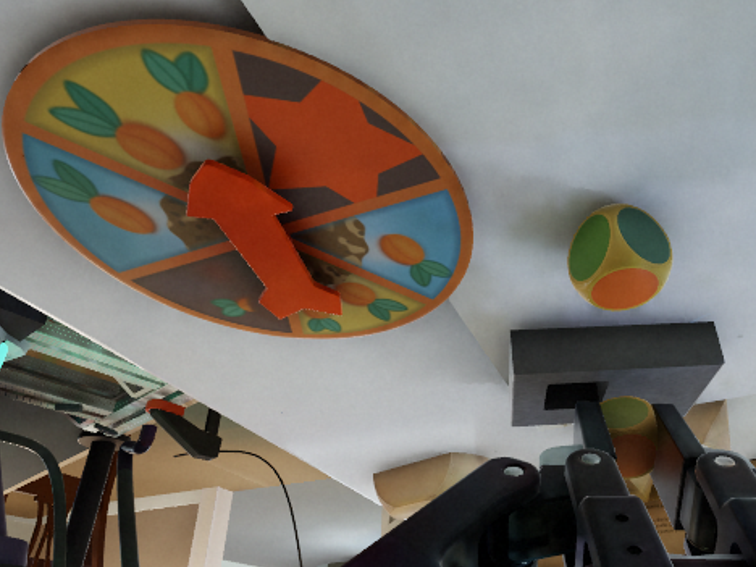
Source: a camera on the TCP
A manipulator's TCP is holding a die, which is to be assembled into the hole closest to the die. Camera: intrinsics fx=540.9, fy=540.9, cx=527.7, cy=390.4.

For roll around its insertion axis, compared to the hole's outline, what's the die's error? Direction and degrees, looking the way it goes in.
Counterclockwise 12°
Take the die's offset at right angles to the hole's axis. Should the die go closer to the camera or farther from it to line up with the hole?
Farther
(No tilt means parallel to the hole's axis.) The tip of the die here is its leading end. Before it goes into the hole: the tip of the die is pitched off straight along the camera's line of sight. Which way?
Away from the lens
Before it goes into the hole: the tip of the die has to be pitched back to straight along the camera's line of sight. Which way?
Toward the lens
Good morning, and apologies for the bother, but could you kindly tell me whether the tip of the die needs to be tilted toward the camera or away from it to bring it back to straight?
Toward
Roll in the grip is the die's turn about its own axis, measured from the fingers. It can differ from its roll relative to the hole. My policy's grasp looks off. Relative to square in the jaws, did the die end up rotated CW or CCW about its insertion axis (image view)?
CCW
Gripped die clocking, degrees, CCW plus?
+13°
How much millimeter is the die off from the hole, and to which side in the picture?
14 mm to the right
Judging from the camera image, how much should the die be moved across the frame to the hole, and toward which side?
14 mm toward the left
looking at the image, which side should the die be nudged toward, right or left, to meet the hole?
left
